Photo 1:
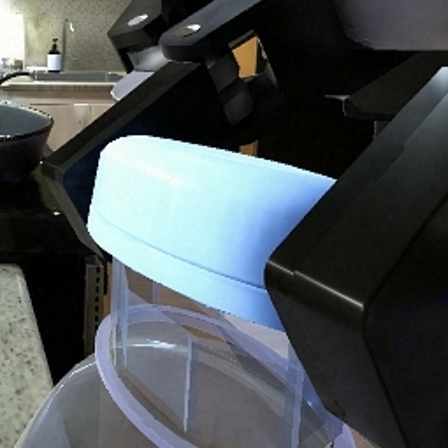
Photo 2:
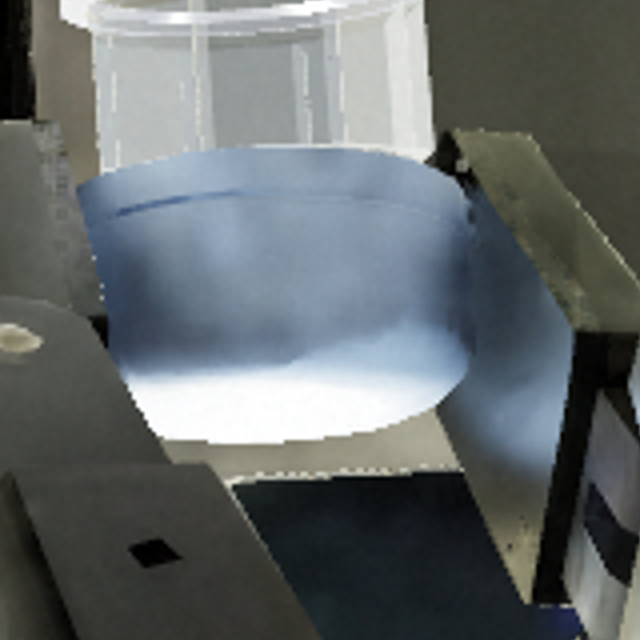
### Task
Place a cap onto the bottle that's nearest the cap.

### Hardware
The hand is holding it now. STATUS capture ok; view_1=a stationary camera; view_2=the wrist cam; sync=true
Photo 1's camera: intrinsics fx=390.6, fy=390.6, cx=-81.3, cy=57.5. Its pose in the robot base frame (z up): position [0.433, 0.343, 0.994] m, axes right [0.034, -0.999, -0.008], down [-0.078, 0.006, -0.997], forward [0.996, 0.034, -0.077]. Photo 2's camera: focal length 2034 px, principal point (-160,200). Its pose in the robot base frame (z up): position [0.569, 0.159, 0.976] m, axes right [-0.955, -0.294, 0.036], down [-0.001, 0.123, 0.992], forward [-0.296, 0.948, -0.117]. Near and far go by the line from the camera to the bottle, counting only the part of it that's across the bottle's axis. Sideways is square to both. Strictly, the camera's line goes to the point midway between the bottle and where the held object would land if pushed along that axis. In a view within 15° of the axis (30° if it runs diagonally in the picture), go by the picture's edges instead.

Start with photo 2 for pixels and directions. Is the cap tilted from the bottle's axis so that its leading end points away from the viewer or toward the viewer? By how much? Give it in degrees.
away, 12°

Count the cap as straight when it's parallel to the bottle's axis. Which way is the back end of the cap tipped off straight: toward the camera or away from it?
The back end is tipped toward the camera.

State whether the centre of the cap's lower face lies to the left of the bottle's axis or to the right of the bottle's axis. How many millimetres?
left, 0.9 mm

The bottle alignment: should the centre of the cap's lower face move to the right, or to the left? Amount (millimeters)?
right, 0.9 mm

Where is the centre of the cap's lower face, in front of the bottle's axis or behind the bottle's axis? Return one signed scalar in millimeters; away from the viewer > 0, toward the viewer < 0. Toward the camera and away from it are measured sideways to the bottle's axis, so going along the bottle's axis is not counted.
0.2
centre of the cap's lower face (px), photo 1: (205,265)
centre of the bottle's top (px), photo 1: (211,288)
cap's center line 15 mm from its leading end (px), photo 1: (221,163)
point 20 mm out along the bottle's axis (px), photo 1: (218,154)
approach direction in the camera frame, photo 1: [0.01, 1.00, 0.08]
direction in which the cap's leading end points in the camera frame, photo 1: [-0.18, 0.98, -0.03]
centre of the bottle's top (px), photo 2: (261,170)
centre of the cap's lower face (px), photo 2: (252,210)
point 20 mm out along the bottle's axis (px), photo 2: (276,422)
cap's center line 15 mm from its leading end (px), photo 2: (261,394)
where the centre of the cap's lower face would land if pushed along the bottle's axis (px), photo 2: (250,171)
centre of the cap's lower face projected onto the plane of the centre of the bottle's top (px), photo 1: (204,285)

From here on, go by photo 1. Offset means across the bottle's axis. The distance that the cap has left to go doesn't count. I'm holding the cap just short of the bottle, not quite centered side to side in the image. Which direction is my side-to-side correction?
Rightward.

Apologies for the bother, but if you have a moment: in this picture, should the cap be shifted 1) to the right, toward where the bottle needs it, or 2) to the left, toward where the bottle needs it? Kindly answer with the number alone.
1
